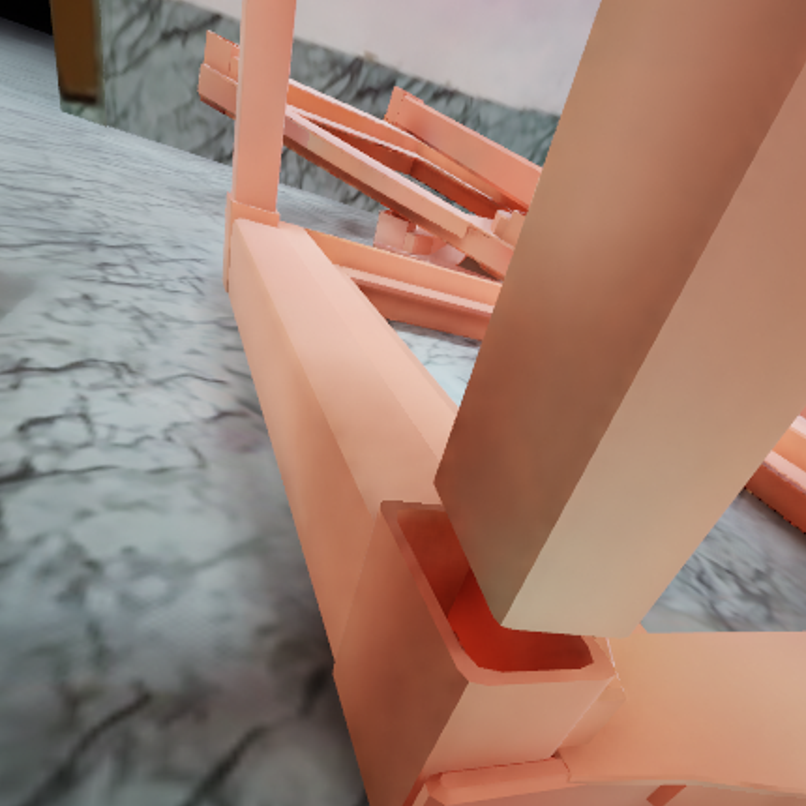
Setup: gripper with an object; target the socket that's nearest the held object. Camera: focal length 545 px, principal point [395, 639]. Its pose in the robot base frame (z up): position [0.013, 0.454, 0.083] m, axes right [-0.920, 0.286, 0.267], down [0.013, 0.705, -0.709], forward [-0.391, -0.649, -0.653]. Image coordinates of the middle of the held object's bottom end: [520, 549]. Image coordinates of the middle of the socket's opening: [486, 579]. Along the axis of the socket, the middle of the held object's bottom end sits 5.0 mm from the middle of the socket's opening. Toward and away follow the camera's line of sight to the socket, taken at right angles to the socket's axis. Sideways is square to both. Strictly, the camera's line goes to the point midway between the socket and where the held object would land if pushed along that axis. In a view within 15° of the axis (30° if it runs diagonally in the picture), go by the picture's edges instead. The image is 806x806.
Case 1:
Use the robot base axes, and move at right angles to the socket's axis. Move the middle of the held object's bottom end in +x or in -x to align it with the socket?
+x
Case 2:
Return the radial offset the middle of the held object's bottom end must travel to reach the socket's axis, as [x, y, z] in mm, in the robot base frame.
[4.2, 1.1, 0.0]
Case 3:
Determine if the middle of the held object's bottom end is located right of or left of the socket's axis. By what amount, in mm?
right, 2.5 mm
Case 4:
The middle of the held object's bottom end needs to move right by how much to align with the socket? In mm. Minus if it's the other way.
-2.5
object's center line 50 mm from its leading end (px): [759, 79]
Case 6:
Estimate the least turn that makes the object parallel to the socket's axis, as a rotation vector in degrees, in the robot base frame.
[0, 0, 0]
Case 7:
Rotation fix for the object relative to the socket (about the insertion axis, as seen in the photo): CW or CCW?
CCW
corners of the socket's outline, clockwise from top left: [388, 506], [494, 515], [605, 669], [473, 674]
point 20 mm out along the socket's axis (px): [546, 454]
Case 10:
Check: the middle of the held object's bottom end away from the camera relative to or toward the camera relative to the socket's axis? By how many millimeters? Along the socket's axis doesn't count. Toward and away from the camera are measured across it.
away, 3.6 mm
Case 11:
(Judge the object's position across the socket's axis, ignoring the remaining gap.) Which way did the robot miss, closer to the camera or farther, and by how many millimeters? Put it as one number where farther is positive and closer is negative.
+3.6 mm
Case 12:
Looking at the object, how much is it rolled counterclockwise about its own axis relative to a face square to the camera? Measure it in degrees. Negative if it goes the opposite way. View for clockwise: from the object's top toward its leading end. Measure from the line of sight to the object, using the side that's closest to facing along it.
34.1
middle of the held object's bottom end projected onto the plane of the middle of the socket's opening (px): [506, 575]
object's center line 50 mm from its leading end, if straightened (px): [759, 79]
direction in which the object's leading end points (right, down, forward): [-0.27, 0.71, 0.65]
